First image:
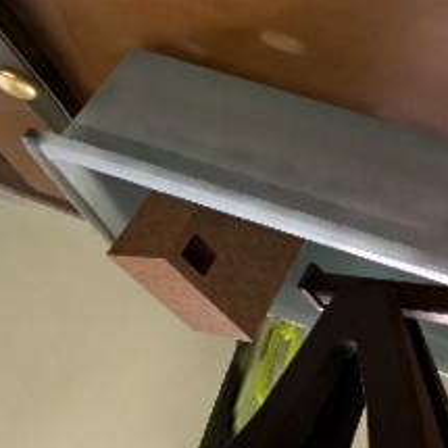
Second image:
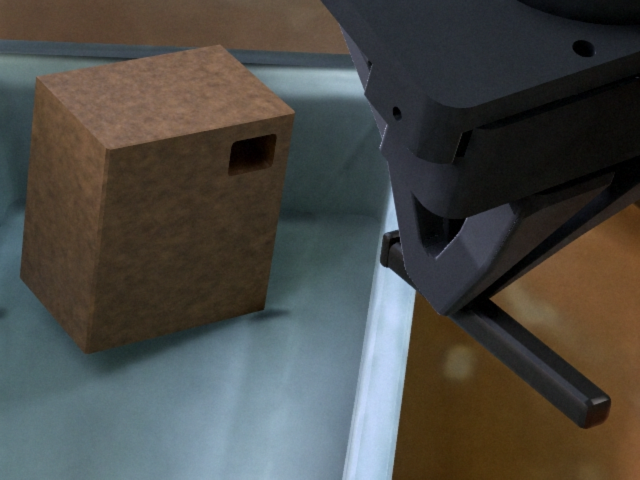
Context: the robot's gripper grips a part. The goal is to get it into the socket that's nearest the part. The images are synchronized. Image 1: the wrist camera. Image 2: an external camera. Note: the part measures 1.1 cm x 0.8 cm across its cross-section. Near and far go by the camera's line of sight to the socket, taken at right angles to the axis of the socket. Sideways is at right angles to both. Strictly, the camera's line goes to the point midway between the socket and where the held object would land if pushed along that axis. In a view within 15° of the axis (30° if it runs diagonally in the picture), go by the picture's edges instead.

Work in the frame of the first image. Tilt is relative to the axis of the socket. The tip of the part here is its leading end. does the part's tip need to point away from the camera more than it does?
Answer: no
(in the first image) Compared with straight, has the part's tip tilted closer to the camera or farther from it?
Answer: Farther from the camera.
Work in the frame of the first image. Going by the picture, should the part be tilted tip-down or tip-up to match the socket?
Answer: tip-down
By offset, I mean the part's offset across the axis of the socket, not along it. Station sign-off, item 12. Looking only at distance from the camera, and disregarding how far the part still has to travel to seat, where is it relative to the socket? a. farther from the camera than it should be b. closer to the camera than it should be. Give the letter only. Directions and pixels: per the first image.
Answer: b
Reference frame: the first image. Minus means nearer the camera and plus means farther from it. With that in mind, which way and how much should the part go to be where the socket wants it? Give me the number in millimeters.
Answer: +7 mm
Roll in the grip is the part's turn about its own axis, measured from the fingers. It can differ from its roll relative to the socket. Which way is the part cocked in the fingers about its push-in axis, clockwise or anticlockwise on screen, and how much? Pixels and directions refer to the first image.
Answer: clockwise, 6°
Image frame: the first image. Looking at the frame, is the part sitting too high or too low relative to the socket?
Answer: Too low
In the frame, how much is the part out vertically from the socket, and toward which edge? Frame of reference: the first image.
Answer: 6 mm, toward the bottom edge
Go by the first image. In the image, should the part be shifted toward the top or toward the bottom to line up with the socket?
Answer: Toward the top
